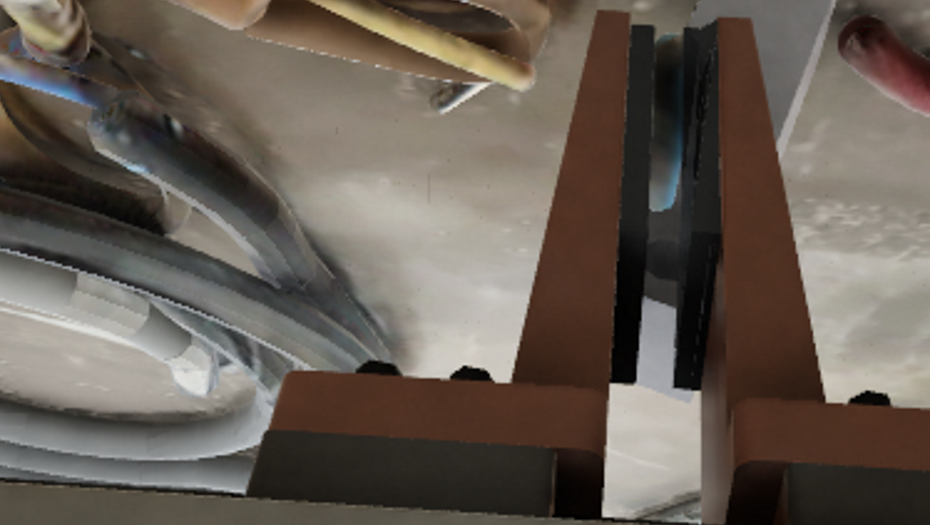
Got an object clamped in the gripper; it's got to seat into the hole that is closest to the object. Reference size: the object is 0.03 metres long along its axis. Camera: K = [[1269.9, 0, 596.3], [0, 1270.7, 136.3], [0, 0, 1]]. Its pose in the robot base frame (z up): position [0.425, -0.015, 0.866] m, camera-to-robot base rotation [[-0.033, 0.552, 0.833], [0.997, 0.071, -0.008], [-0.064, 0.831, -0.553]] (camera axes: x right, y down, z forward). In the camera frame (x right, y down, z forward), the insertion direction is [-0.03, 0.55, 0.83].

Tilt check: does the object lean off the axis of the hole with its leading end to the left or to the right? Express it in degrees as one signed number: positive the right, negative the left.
2
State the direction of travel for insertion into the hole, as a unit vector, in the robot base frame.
[1.00, 0.00, 0.00]
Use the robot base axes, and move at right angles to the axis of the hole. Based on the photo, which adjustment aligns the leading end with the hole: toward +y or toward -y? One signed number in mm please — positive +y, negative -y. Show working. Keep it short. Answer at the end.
Move to the right ≈ 2.5 mm, along [0.00, 1.00, 0.10]
Move away from the viewer ≈ -5.4 mm, along [0.00, 0.10, -1.00]
y: 2.5 × 1.0 + -5.4 × 0.1 = 2.0 mm
So: 2.0
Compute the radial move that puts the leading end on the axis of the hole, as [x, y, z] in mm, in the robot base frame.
[0.0, 2.0, 5.6]
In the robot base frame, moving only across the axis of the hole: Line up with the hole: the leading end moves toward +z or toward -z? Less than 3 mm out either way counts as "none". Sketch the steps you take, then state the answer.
Move to the right ≈ 2.5 mm, along [0.00, 1.00, 0.10]
Move away from the viewer ≈ -5.4 mm, along [0.00, 0.10, -1.00]
z: 2.5 × 0.1 + -5.4 × -1.0 = 5.6 mm
So: +z
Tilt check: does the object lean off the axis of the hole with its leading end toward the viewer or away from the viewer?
toward
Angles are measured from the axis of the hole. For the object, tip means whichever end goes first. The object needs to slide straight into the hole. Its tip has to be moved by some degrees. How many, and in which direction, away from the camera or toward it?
12 degrees, away from the camera.
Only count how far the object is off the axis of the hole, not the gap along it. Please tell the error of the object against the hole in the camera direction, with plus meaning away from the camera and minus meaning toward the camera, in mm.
+5.4 mm
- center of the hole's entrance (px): [666, 259]
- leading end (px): [657, 204]
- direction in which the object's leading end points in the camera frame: [-0.03, 0.72, 0.69]
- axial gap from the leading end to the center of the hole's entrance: 5.8 mm
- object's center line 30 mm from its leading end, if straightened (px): [674, 78]
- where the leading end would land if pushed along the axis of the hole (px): [654, 224]
